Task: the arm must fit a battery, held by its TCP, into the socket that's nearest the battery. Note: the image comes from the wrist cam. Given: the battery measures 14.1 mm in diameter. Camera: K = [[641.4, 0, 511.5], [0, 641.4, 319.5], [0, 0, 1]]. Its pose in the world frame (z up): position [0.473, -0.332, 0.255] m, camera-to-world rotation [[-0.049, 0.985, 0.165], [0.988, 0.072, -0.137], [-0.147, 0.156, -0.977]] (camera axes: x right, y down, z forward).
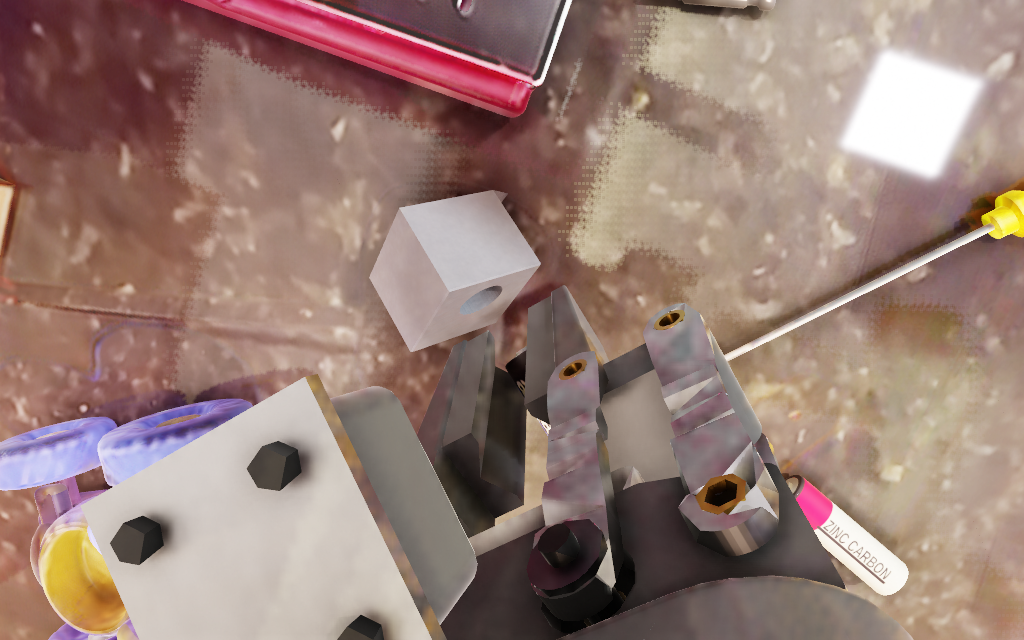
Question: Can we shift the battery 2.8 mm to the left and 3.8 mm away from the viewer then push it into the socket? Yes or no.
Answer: No. Tilt the battery's rear end 7° toward the viewer, pivoting on its leading end. Then make that move, and slide it straight in.
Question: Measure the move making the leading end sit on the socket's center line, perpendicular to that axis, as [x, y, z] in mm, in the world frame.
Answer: [3.1, -2.2, -2.9]
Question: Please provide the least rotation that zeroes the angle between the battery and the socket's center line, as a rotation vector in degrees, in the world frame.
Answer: [5, -6, 1]
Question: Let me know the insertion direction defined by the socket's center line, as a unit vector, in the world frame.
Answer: [-0.73, -0.60, -0.32]
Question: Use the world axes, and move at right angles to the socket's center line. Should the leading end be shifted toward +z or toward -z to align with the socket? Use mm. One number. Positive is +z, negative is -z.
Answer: -2.9
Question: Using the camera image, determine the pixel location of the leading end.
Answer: x=522, y=349
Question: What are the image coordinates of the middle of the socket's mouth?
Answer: x=481, y=300
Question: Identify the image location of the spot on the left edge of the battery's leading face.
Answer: x=502, y=362
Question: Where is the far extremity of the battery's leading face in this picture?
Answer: x=523, y=351
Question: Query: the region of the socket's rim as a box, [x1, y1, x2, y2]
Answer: [459, 285, 502, 314]
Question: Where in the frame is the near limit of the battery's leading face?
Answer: x=521, y=347
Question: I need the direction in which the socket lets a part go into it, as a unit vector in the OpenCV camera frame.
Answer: [-0.51, -0.82, 0.28]
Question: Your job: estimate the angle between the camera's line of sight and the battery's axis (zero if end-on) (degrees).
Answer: 84°
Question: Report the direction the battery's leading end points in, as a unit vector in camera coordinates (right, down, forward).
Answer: [-0.53, -0.83, 0.15]
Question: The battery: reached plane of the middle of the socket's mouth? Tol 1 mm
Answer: No
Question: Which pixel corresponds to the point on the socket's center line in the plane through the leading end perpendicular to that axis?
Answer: x=515, y=357
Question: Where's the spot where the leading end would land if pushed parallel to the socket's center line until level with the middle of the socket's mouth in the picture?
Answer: x=487, y=291
